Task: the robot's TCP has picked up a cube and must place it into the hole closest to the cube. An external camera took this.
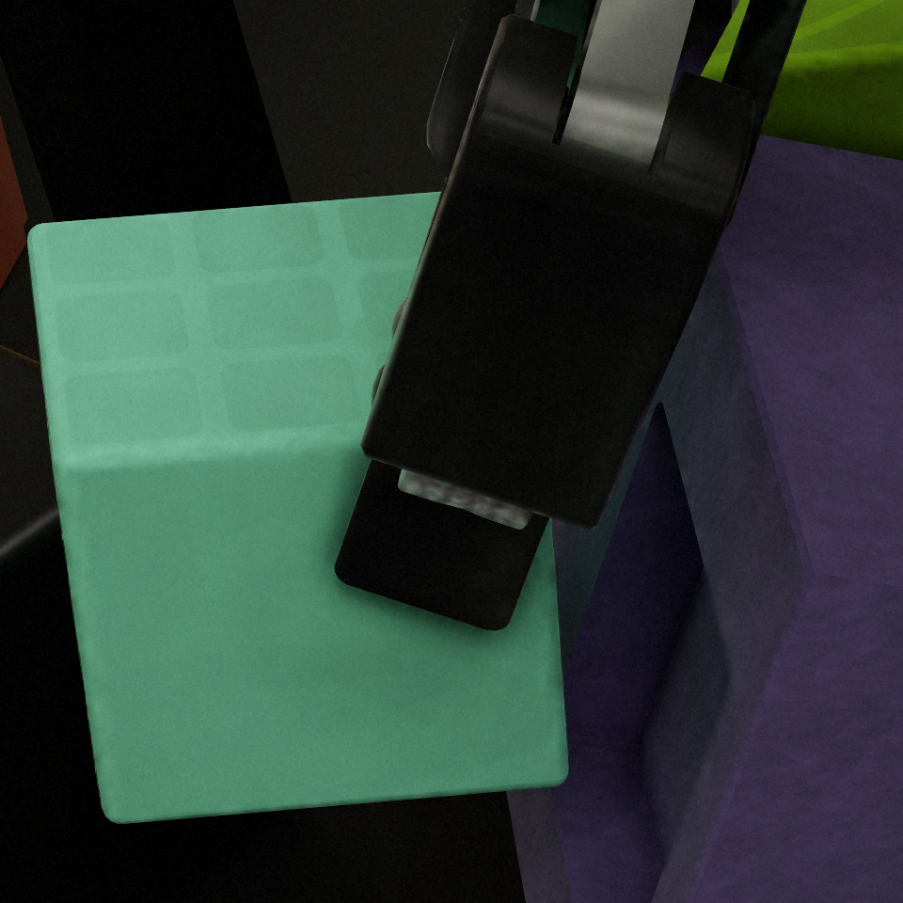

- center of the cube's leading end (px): [523, 480]
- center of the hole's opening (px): [630, 711]
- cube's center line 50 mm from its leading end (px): [131, 533]
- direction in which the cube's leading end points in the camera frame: [0.99, -0.13, 0.05]
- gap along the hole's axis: 15 mm
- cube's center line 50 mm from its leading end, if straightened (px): [137, 416]
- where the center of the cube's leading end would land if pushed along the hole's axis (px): [637, 499]
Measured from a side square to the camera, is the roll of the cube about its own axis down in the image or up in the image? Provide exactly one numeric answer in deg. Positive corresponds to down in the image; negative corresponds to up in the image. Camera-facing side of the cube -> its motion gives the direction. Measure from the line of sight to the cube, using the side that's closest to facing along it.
33
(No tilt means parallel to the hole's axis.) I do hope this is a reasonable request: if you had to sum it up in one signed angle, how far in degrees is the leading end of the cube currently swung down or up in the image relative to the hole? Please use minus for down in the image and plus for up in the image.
+17°
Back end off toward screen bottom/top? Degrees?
Toward screen bottom, 17°
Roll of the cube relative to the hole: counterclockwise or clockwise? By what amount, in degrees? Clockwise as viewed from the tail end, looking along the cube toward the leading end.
counterclockwise, 2 degrees
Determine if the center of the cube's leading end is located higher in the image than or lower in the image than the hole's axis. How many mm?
higher, 26 mm
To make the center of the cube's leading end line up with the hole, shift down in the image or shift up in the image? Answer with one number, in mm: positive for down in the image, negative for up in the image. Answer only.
26
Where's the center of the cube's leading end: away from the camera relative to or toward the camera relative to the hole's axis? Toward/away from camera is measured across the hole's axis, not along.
away
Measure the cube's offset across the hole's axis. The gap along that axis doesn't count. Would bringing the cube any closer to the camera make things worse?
No
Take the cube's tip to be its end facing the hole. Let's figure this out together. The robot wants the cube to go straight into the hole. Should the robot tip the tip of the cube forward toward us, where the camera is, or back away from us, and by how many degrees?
Back away from us, 8 degrees.
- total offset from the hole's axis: 29 mm
